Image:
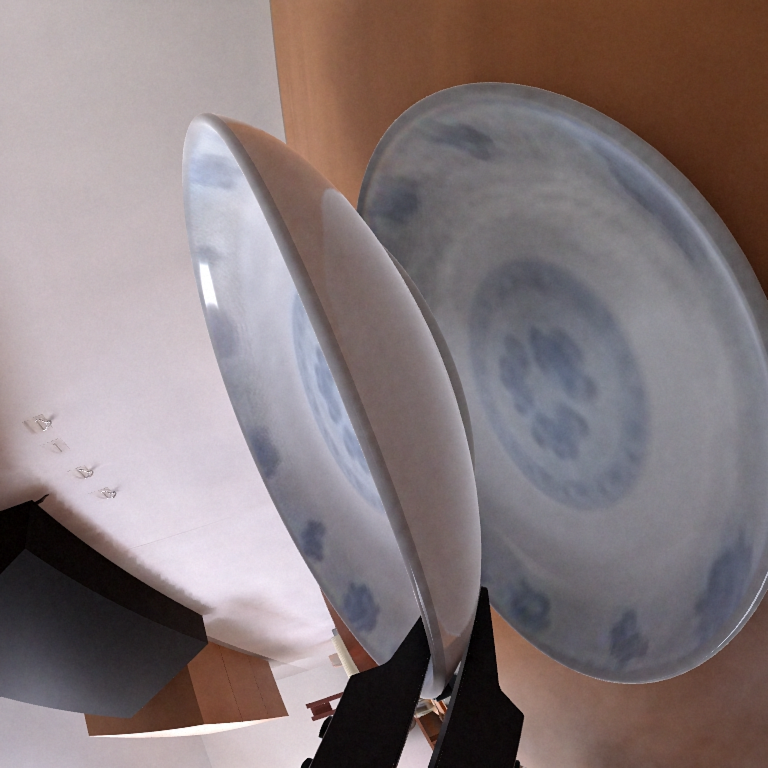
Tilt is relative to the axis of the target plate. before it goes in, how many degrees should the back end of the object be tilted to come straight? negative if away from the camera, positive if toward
-9.5°

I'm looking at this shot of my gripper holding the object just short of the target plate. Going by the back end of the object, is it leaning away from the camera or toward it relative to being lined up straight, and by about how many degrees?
Toward the camera, 9.5°

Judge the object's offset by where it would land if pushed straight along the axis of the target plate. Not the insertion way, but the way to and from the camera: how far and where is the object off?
27.1 mm too far from the camera

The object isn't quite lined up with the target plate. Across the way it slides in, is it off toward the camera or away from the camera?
away

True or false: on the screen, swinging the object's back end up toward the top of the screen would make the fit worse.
False

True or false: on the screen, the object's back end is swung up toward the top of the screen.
False

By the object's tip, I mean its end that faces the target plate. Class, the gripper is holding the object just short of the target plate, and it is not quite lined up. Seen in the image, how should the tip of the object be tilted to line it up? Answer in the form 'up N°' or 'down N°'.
down 2.9°

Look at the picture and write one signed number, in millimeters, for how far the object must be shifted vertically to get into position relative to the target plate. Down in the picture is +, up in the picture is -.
+26.3 mm

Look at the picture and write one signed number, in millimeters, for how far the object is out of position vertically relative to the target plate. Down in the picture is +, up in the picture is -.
-26.3 mm

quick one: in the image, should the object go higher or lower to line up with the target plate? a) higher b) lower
b
